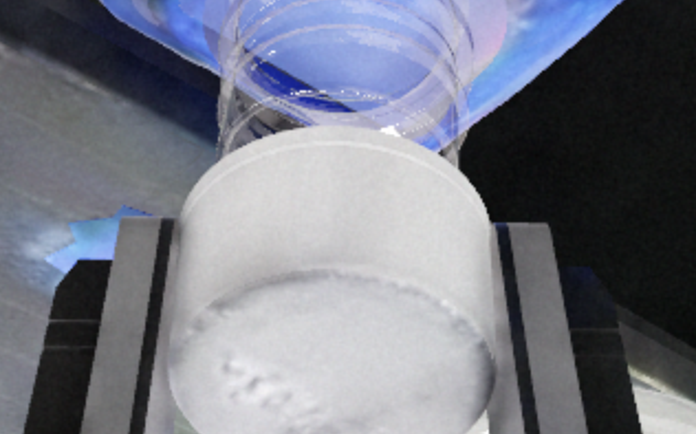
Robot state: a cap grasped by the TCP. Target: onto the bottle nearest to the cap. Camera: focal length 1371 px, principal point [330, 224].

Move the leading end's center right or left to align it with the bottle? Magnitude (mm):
left, 0.2 mm
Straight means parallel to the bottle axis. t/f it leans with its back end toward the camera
true
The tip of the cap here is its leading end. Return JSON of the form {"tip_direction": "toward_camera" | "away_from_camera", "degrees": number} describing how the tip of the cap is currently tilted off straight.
{"tip_direction": "away_from_camera", "degrees": 6}
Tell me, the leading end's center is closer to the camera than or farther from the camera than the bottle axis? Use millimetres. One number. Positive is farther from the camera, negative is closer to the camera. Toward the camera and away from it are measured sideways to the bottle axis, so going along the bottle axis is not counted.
-3.8
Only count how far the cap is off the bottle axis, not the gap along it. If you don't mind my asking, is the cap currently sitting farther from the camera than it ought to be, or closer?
closer
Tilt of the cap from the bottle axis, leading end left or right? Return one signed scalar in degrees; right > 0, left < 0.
-1
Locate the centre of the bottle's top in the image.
[336, 175]
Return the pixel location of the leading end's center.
[334, 245]
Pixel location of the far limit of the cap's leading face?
[329, 349]
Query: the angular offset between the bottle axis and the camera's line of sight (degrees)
48°
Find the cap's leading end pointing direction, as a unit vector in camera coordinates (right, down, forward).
[0.02, -0.69, 0.72]
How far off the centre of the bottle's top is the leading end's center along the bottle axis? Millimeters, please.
15.8 mm
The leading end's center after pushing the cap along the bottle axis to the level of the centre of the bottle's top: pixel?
[338, 156]
